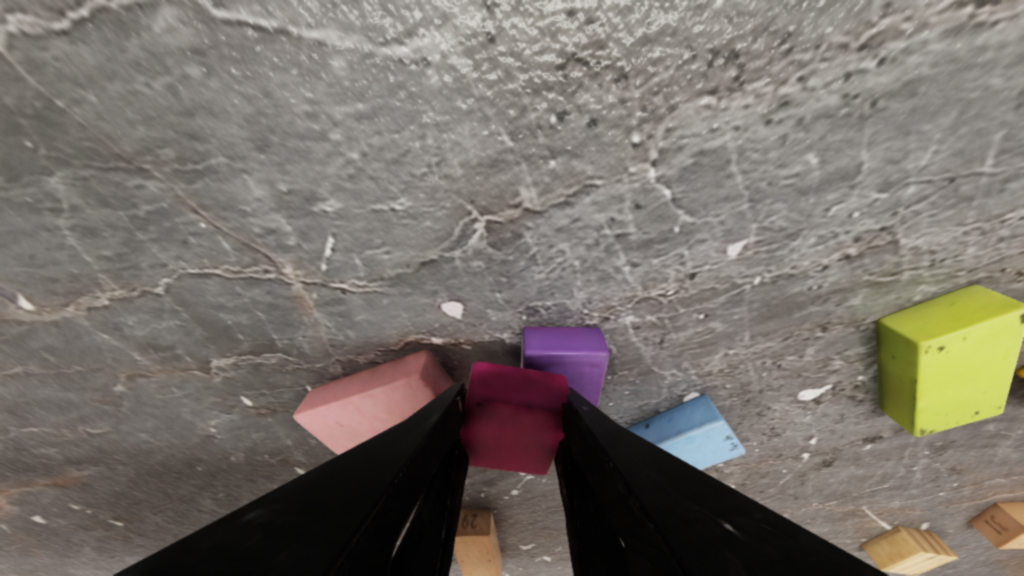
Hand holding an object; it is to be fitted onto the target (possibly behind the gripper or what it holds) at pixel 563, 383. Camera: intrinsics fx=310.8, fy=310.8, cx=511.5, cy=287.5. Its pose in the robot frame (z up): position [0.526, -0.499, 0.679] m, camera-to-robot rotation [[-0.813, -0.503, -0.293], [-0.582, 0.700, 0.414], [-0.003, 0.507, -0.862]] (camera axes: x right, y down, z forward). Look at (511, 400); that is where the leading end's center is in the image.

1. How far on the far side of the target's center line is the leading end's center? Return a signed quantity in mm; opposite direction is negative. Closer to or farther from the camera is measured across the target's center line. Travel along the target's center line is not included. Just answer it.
-4.8
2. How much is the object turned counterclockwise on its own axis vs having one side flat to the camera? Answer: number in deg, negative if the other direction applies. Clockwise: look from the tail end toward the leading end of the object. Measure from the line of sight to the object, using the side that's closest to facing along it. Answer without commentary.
-11.4
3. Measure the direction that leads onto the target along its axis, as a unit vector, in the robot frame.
[0.00, 0.00, -1.00]
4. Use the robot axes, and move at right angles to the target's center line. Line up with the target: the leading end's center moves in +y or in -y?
-y
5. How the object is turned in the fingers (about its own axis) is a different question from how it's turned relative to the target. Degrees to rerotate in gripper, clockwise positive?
-12.1°
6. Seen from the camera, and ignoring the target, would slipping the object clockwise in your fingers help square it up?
No
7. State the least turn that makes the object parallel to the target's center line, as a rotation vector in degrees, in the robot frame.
[-1, -1, 0]
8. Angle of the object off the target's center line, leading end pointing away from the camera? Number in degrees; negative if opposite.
1.9
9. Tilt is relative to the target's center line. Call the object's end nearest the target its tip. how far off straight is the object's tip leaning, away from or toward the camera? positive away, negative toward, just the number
+1.9°
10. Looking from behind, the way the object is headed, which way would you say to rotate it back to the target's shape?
Counterclockwise.
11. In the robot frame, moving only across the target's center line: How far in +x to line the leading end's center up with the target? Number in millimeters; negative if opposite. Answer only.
-17.2
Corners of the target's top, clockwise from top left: (523, 352), (611, 353), (598, 410), (520, 409)
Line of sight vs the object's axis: 48.4°
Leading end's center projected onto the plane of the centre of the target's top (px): (511, 377)
